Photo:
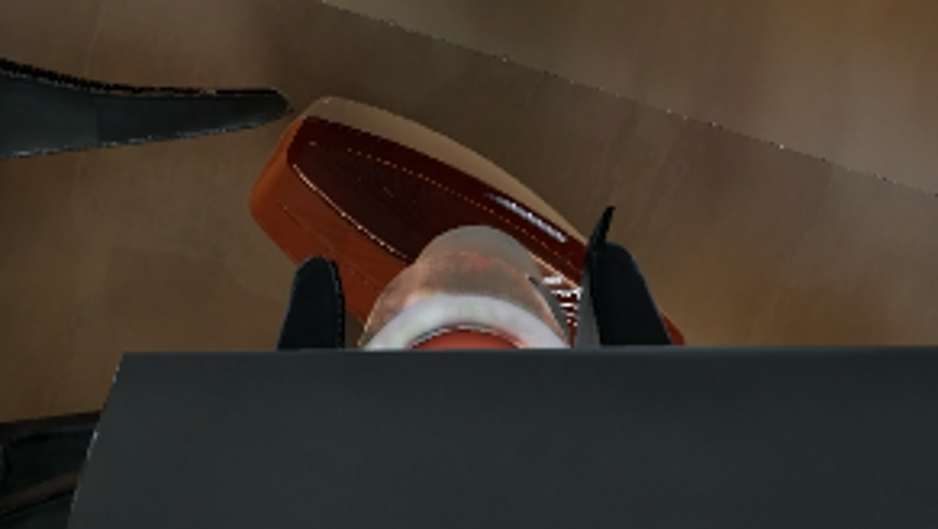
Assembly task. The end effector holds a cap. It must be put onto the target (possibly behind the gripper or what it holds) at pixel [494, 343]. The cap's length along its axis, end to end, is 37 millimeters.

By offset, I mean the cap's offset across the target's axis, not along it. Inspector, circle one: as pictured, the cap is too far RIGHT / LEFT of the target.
Left
